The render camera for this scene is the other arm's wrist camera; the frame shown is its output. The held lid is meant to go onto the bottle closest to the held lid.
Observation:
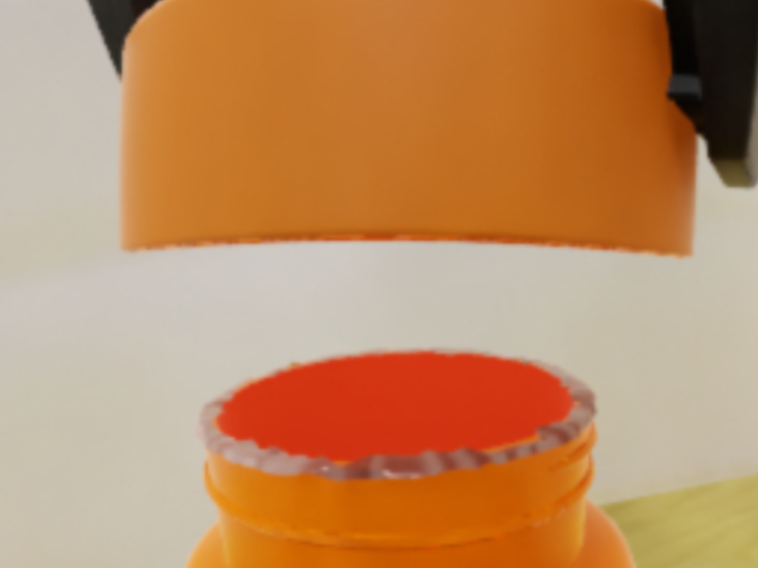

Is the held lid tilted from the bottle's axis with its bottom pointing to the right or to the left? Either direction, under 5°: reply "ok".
ok
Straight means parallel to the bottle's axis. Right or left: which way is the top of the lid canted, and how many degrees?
Right, 3 degrees
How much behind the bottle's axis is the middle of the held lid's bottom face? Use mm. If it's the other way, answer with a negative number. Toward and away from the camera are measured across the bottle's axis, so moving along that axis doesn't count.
-3.2
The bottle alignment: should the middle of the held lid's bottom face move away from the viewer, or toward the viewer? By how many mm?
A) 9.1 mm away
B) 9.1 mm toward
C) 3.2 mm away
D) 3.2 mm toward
C
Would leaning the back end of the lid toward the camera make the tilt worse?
No
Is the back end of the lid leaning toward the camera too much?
No
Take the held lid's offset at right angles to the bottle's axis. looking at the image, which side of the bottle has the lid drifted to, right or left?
right
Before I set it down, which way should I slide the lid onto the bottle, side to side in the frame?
Left
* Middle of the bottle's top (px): (397, 390)
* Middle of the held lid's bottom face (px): (406, 240)
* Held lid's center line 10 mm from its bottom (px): (408, 133)
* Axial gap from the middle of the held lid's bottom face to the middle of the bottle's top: 15.3 mm
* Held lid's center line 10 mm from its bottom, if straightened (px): (401, 132)
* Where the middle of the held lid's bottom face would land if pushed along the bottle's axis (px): (413, 398)
